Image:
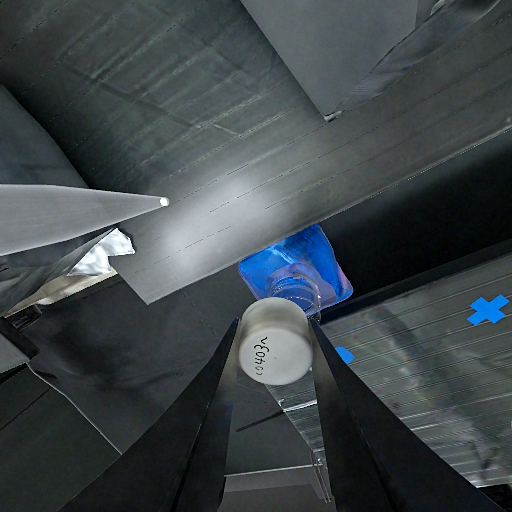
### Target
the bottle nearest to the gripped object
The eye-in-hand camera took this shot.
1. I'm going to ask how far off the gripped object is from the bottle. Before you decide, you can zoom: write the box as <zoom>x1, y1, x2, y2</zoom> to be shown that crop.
<zoom>200, 250, 340, 390</zoom>
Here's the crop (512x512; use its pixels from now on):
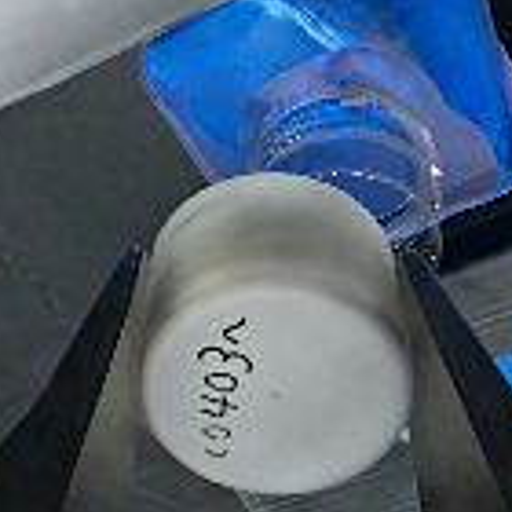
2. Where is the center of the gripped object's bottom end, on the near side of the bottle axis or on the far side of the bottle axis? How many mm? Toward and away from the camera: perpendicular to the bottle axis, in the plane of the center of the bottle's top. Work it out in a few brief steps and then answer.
Leading end at (271, 278), bottle at (341, 253)
Gap along the axis ≈ 6.9 mm
Pushed straight on, it lands at (273, 252)
Its miss has a component of 1.3 px to the far side
Scale that way ≈ 4.78 px/mm
Offset = 1.3 / 4.78 = 0.3 mm
So: Far side, 0.3 mm
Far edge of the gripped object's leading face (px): (273, 375)
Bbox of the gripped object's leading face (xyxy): [149, 171, 395, 375]
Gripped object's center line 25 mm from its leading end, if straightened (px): (265, 396)
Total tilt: 4°
